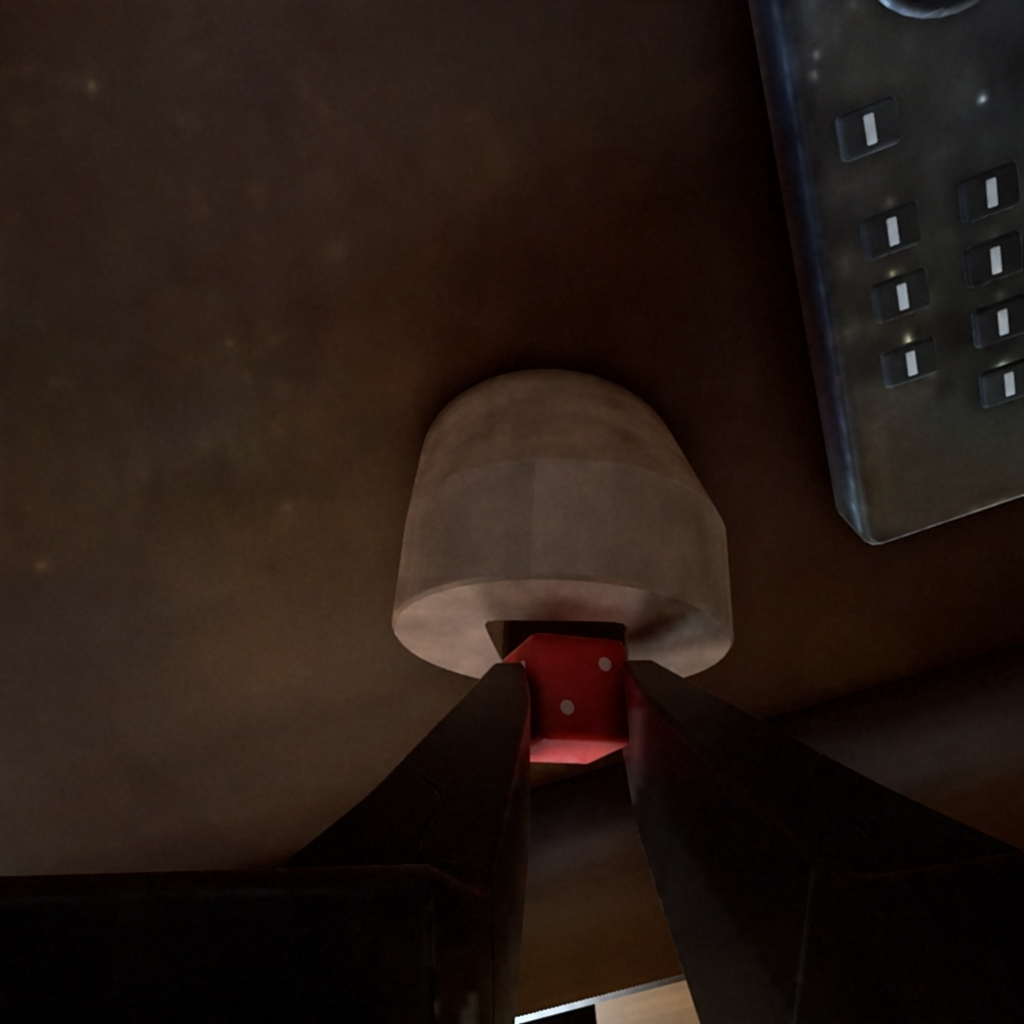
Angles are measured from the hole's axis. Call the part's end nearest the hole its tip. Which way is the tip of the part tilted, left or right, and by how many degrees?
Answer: Left, 6 degrees
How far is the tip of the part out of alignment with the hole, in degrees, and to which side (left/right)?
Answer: 6 degrees, left
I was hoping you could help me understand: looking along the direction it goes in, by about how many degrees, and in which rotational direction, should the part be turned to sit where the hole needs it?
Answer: 29° counterclockwise
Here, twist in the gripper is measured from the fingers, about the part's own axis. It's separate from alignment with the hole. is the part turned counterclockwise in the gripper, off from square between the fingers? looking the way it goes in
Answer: no
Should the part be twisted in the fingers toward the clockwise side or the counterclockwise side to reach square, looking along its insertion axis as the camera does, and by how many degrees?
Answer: the counterclockwise side, 20 degrees
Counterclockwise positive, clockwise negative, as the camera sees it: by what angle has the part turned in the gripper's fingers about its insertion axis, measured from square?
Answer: -20°
